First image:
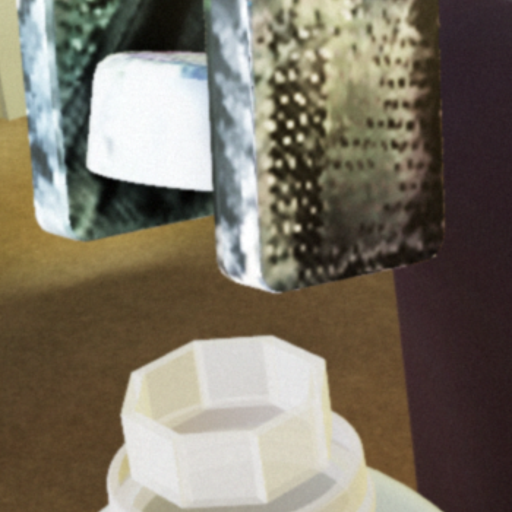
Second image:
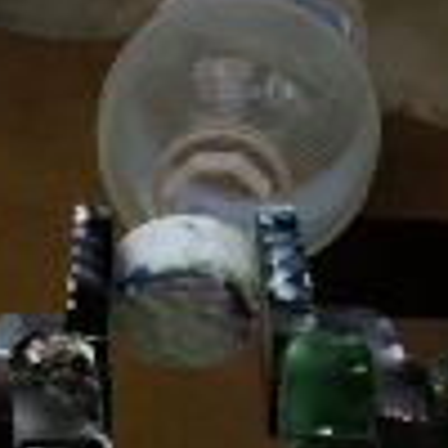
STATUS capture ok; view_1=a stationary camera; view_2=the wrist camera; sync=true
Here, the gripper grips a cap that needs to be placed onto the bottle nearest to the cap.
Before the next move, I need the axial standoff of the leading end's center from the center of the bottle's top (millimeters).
23.5

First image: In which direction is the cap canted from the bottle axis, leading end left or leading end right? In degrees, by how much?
11.5° left

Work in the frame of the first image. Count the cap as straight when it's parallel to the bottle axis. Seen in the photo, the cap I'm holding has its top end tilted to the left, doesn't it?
No

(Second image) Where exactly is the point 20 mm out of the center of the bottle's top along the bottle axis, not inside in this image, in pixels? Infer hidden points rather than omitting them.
(204, 256)

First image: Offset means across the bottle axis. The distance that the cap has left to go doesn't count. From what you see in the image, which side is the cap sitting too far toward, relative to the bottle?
The right

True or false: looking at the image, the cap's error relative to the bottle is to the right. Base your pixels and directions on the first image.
True

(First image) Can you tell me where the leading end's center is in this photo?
(227, 176)

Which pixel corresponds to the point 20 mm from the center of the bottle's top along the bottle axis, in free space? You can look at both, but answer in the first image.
(198, 208)

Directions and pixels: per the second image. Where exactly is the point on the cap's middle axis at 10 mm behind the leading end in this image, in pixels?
(187, 315)

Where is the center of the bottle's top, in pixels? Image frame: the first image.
(223, 386)

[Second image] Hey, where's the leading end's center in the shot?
(186, 274)

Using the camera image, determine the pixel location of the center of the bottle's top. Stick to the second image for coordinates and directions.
(215, 215)

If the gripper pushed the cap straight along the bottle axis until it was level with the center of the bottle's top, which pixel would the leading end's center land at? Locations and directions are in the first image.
(256, 387)

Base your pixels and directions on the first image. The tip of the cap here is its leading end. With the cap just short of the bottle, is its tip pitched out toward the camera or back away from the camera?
Out toward the camera

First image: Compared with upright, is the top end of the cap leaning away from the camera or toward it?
away

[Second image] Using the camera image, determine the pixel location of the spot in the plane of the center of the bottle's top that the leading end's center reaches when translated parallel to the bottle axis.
(201, 225)

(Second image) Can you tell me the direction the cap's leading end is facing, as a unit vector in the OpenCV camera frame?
[-0.04, -0.47, 0.88]

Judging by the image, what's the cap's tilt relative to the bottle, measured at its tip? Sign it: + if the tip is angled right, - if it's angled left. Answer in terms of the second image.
-11.7°

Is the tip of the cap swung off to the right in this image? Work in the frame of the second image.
No.
